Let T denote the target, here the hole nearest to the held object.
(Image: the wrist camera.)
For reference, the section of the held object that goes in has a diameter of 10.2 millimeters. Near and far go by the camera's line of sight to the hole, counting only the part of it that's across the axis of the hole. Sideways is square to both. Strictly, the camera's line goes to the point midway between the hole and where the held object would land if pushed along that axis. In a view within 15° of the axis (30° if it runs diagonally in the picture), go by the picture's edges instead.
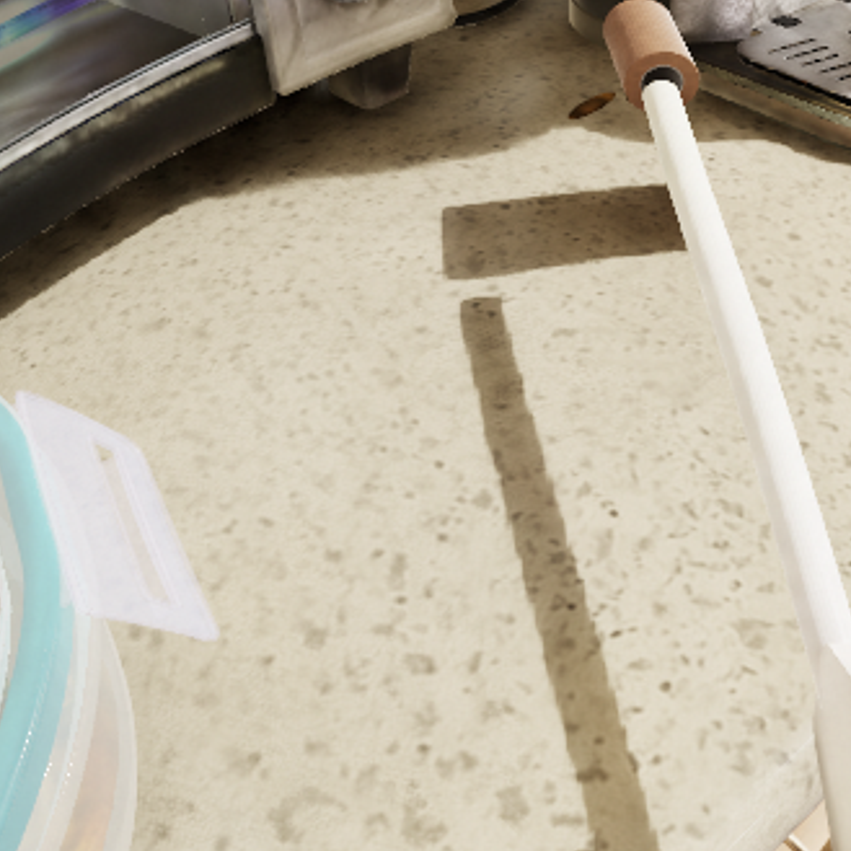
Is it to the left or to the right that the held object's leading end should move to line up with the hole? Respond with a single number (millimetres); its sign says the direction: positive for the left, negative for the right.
-1.6
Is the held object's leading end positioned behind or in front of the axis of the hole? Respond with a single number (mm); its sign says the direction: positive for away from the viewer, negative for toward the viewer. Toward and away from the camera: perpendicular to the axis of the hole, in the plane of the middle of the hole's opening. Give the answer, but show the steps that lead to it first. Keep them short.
Leading end at (659, 92), hole at (662, 83)
Gap along the axis ≈ 10.0 mm
Pushed straight in, it lands at (653, 76)
Its miss has a component of 9.4 px toward the viewer
Scale that way ≈ 2.93 px/mm
Offset = 9.4 / 2.93 = 3.2 mm
=> -3.2
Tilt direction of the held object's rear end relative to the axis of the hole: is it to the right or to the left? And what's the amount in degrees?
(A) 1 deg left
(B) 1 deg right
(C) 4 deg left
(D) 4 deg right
C
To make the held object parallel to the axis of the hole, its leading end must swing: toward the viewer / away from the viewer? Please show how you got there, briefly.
Leading end at (659, 92)
50 mm back along its center line: (689, 204)
If it were straight, that would be at (698, 186)
The difference has a component of 14.6 px away from the viewer
At about 3.24 px/mm, that's 14.6 / 3.24 = 4.5 mm
Its rear end leans asin(4.5 / 50) = 5° that way, so its leading end points toward the viewer
=> Away
